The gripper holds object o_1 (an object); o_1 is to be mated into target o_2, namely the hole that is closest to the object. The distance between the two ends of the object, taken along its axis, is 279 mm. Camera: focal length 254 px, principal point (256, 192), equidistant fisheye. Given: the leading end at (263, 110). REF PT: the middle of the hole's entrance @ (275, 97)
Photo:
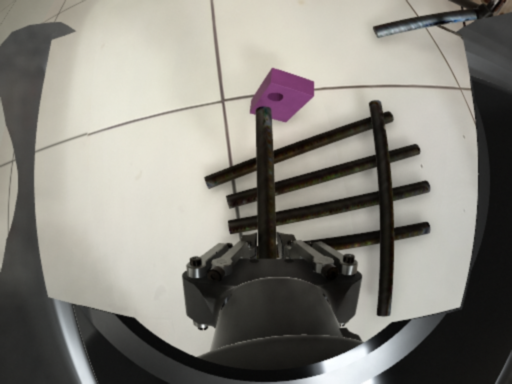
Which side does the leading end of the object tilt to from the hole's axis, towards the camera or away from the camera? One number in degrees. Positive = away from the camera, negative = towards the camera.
4.8
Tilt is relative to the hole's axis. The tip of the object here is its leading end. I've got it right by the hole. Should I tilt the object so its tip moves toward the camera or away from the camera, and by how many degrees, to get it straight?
Tip toward the camera, 4.8°
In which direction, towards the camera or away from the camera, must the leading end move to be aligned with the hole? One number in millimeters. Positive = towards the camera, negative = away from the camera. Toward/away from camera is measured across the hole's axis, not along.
-3.7
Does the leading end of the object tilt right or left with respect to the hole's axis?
left
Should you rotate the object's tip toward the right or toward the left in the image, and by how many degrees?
Toward the right, 6.5°
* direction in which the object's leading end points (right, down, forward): [-0.01, -0.96, 0.28]
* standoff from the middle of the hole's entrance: 22.5 mm
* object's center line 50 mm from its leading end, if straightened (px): (259, 152)
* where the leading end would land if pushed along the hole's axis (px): (265, 94)
